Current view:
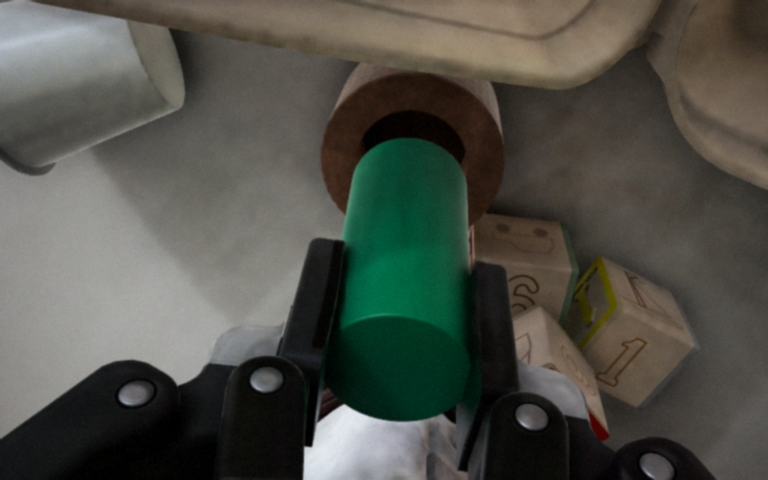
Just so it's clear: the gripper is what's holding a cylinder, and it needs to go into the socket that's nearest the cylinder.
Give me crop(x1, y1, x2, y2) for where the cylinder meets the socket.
crop(170, 40, 610, 480)
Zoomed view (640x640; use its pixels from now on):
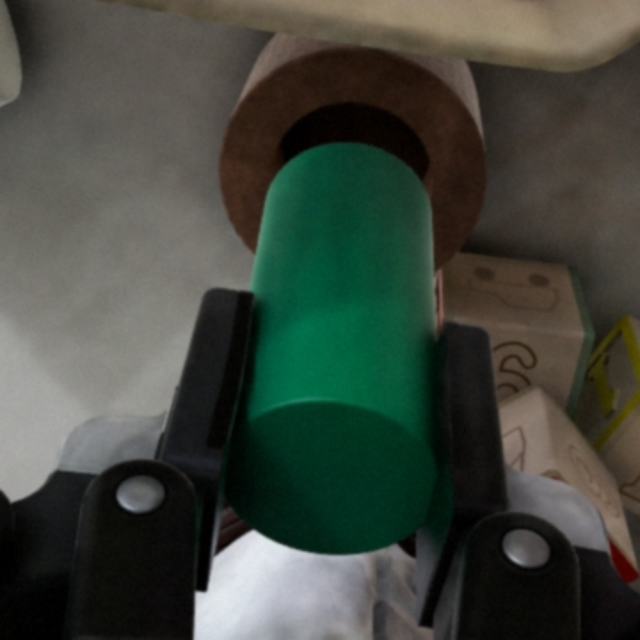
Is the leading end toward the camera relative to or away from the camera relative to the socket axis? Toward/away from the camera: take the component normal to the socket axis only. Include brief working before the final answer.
Leading end at (347, 215), socket at (351, 181)
Gap along the axis ≈ 16.5 mm
Pushed straight in, it lands at (353, 177)
Its miss has a component of 3.9 px toward the camera
Scale that way ≈ 5.07 px/mm
Offset = 3.9 / 5.07 = 0.8 mm
=> Toward
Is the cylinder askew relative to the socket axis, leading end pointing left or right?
Left
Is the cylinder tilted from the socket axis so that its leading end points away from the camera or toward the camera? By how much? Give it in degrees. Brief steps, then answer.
If it were straight, the cylinder would be seen about 25° from end-on
It's seen about 33° from end-on
Its tail end leans 33 - 25 = 8° away from the camera, so its leading end points toward the camera
=> 8 degrees toward
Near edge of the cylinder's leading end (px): (358, 141)
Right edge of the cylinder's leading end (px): (432, 225)
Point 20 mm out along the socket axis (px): (345, 228)
